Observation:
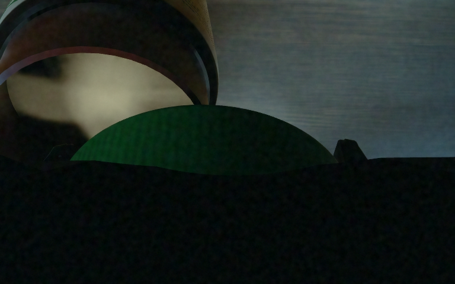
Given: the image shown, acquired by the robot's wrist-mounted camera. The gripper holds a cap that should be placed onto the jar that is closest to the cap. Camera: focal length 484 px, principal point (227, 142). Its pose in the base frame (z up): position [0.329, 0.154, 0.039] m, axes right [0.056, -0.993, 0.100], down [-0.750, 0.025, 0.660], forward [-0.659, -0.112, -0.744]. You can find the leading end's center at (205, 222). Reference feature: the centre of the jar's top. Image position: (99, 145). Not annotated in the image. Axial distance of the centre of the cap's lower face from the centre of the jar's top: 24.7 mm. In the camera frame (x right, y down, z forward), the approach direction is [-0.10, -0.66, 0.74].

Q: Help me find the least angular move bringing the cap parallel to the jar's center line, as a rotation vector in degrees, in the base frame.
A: [5, -1, 0]
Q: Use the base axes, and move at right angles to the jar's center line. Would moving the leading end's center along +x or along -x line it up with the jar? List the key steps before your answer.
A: Move right ≈ -26.3 mm, along [-0.07, -1.00, 0.00]
Move to the far side ≈ -0.9 mm, along [-1.00, 0.07, 0.00]
x: -26.3 × -0.07 + -0.9 × -1.0 = 2.7 mm
Final answer: +x
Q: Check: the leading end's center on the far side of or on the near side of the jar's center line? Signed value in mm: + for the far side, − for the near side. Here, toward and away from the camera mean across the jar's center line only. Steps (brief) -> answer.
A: Leading end at (205, 222), jar at (99, 145)
Gap along the axis ≈ 24.7 mm
Pushed straight on, it lands at (199, 150)
Its miss has a component of 2.4 px to the far side
Scale that way ≈ 2.79 px/mm
Offset = 2.4 / 2.79 = 0.9 mm
Final answer: 0.9
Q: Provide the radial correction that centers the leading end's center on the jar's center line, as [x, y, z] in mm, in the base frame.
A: [2.7, 26.2, 0.0]
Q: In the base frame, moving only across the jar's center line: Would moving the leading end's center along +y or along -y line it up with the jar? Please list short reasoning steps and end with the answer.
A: Move right ≈ -26.3 mm, along [-0.07, -1.00, 0.00]
Move to the far side ≈ -0.9 mm, along [-1.00, 0.07, 0.00]
y: -26.3 × -1.0 + -0.9 × 0.07 = 26.2 mm
Final answer: +y
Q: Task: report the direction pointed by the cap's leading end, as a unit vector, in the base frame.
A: [-0.02, -0.09, -1.00]
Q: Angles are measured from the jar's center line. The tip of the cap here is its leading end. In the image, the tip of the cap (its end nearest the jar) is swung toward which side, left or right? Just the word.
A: right
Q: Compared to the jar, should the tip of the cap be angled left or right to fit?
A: Left.
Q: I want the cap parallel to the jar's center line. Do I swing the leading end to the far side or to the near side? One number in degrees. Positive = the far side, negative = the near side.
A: -1
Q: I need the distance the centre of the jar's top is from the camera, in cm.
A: 13.1 cm
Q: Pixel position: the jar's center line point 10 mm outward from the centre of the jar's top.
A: (95, 173)
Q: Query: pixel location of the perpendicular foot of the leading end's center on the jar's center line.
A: (88, 219)
